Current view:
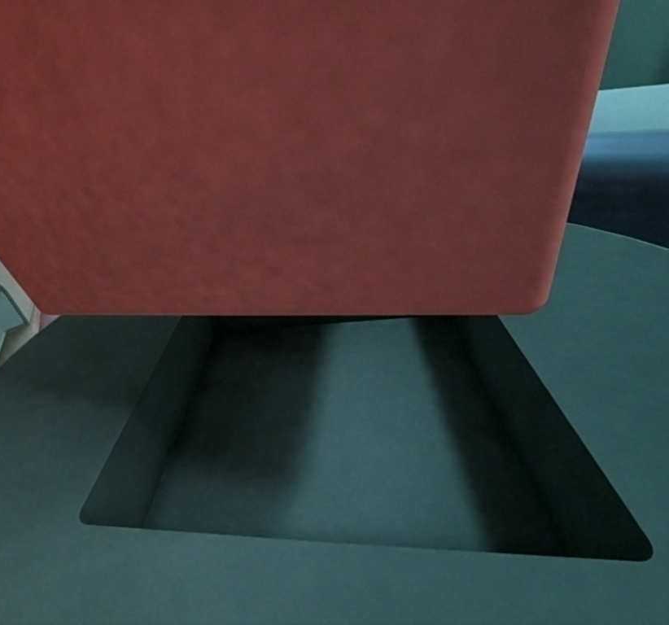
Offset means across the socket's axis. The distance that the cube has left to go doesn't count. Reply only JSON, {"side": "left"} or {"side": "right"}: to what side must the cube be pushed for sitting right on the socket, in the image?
{"side": "right"}
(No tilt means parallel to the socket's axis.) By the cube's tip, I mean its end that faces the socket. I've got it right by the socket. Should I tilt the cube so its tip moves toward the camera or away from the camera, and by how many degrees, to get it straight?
Tip toward the camera, 4°
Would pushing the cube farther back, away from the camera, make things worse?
Yes
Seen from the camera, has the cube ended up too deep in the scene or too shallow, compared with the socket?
Too deep
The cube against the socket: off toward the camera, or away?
away
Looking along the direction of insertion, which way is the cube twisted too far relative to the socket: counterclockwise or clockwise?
clockwise
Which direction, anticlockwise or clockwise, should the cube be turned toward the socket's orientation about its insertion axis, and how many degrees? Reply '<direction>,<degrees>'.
anticlockwise,11
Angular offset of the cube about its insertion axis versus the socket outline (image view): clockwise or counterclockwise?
clockwise
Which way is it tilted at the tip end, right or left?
right
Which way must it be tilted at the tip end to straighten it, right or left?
left
